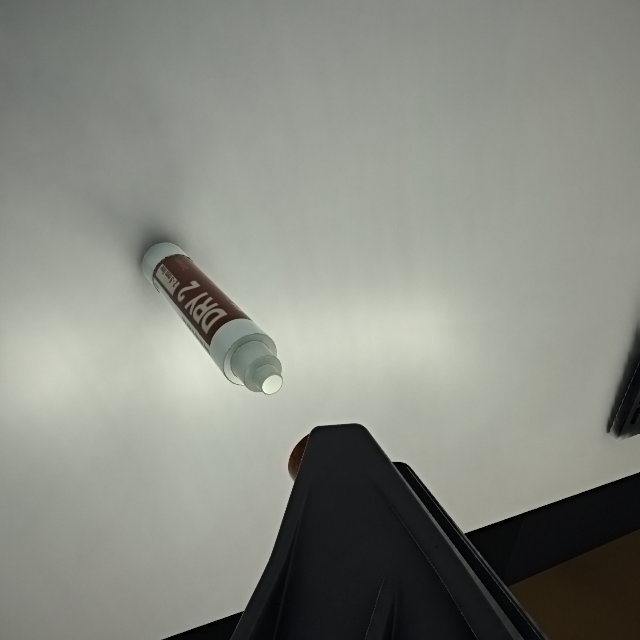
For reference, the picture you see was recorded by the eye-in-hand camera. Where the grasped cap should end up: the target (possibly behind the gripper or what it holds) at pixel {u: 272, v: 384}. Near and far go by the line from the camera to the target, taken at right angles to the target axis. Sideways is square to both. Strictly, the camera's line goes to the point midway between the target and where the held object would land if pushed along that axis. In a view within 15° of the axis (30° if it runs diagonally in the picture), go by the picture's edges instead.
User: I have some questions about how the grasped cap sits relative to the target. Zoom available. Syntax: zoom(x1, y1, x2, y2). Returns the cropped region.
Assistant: zoom(200, 340, 410, 550)
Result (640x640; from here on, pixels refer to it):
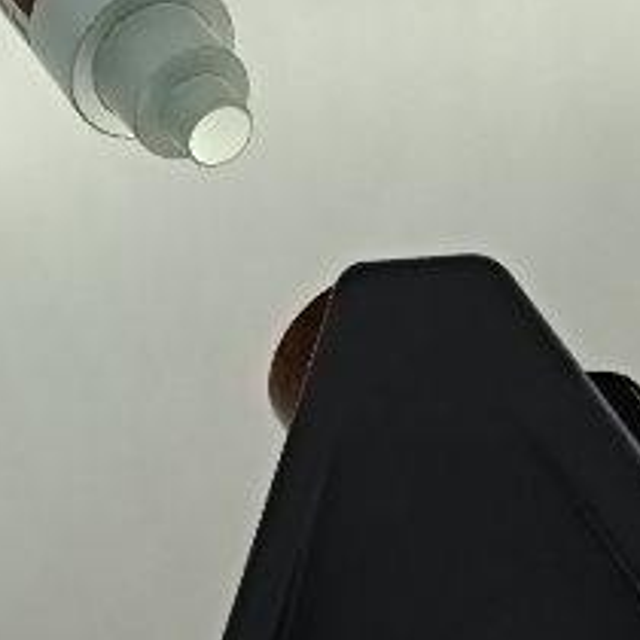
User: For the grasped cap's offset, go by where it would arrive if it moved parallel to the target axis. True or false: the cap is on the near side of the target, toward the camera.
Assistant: True
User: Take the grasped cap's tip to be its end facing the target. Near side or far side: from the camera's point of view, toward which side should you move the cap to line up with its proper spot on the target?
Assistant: Far side
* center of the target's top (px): (220, 136)
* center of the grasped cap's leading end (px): (355, 354)
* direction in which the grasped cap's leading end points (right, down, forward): [-0.49, -0.40, 0.77]
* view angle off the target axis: 40°
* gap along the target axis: 32.5 mm
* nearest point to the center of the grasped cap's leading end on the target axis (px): (411, 344)
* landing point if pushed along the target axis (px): (170, 141)
